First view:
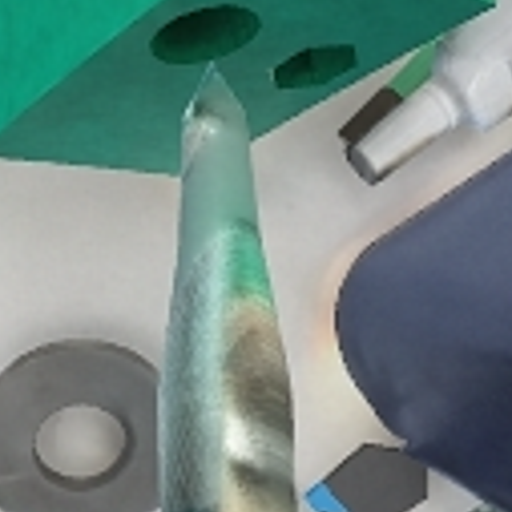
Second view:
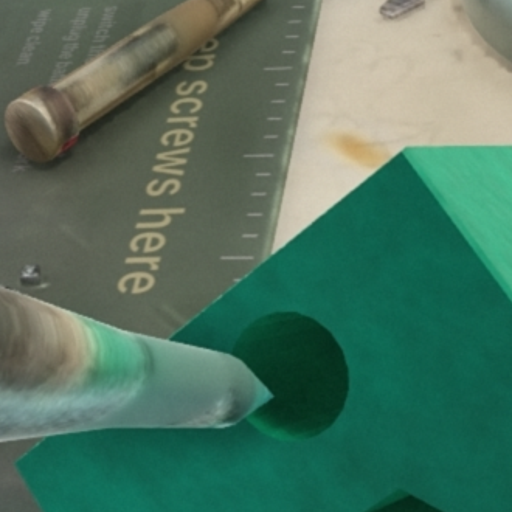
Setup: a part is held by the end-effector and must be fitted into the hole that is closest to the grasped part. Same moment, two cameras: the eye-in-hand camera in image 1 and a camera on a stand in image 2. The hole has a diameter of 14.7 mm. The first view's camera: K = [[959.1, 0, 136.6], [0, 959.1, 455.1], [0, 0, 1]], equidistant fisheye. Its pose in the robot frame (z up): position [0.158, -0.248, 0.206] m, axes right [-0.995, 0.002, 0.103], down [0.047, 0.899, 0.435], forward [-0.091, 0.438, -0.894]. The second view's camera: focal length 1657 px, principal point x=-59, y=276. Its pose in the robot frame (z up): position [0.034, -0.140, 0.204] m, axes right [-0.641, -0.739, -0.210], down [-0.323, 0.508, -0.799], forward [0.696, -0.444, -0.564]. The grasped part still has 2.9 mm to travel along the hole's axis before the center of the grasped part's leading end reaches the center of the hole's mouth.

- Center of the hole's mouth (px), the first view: x=205, y=36
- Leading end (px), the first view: x=211, y=61
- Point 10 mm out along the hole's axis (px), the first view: x=226, y=102
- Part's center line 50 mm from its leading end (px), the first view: x=226, y=436
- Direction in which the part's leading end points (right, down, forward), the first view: [-0.01, -0.98, 0.22]
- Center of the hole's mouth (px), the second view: x=287, y=376
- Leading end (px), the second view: x=274, y=396
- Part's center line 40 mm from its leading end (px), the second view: x=18, y=367
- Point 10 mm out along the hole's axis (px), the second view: x=246, y=386
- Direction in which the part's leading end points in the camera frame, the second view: [0.75, 0.12, 0.65]
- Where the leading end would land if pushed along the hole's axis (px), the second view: x=285, y=393
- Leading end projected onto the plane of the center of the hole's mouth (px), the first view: x=205, y=43
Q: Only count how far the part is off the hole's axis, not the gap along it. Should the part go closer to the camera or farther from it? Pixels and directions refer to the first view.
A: Closer
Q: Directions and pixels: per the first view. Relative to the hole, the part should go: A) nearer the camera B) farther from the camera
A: A
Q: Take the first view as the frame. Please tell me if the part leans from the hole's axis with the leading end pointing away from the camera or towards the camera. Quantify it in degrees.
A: Away, 10°
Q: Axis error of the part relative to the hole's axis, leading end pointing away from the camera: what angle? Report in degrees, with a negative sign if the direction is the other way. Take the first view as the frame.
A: 10
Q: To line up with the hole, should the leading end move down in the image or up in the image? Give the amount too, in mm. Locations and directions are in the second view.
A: Up, 1.8 mm
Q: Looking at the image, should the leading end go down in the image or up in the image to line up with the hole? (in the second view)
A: Up
